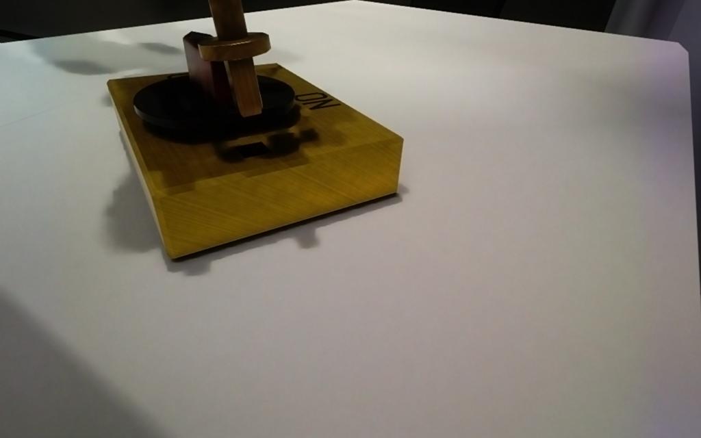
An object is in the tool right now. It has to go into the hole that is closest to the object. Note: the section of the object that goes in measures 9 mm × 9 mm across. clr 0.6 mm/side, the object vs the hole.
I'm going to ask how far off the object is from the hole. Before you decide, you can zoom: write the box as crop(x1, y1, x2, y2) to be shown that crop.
crop(200, 20, 370, 190)
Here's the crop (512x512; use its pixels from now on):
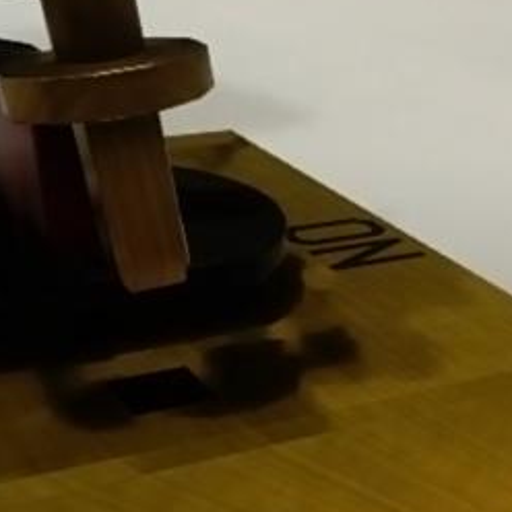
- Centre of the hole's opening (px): (160, 390)
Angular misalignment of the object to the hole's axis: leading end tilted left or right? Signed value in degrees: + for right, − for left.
6.8
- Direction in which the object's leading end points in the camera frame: [0.08, 0.83, 0.55]
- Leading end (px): (151, 280)
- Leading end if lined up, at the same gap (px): (149, 280)
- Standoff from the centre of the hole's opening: 15.4 mm
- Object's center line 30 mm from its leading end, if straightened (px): (125, 27)
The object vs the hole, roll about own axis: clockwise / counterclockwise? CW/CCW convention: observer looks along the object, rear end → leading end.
Clockwise
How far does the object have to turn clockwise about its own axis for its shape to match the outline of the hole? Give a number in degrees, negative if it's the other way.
-5.8
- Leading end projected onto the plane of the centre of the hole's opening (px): (163, 390)
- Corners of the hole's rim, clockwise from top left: (109, 382), (183, 368), (212, 397), (136, 413)
